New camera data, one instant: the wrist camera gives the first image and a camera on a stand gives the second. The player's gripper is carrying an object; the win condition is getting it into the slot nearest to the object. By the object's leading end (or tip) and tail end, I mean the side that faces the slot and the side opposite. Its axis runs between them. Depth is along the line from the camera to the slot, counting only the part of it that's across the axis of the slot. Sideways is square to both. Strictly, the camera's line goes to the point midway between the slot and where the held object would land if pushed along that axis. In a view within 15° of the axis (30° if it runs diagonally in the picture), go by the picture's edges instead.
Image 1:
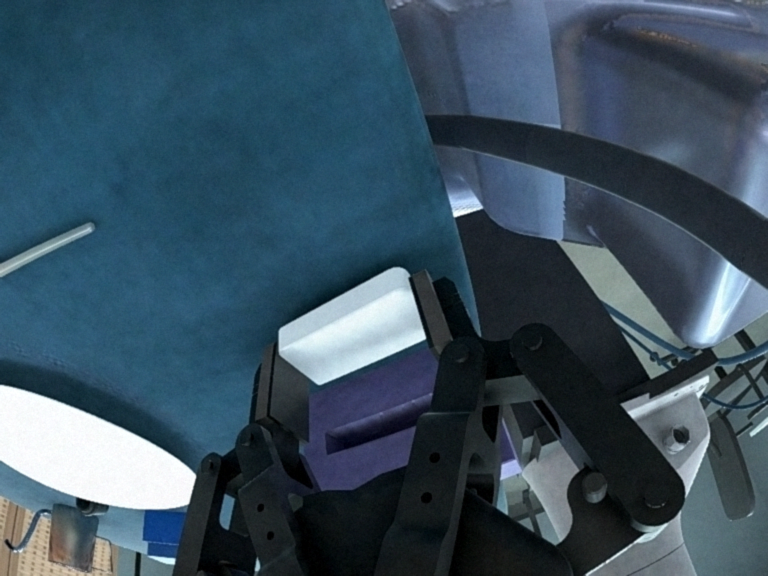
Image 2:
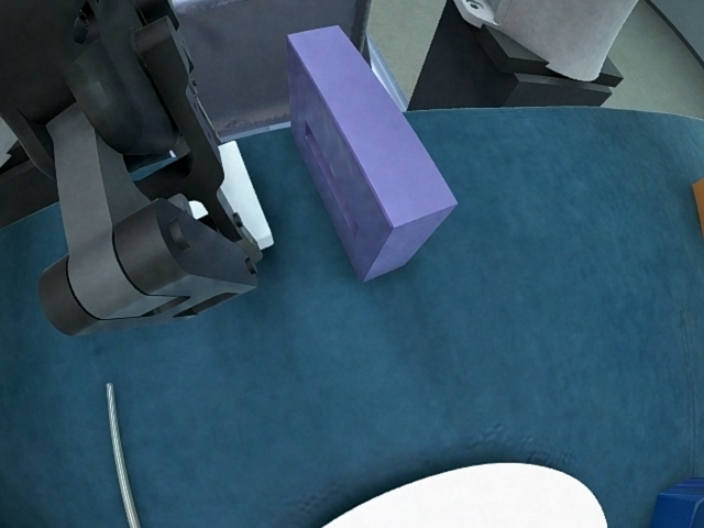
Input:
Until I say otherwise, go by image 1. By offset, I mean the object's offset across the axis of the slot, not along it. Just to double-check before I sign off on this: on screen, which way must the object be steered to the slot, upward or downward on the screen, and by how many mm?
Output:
Downward, 22.8 mm
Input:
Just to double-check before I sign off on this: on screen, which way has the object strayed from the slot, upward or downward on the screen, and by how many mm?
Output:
Upward, 22.8 mm
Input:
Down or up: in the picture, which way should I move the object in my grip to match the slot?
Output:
down
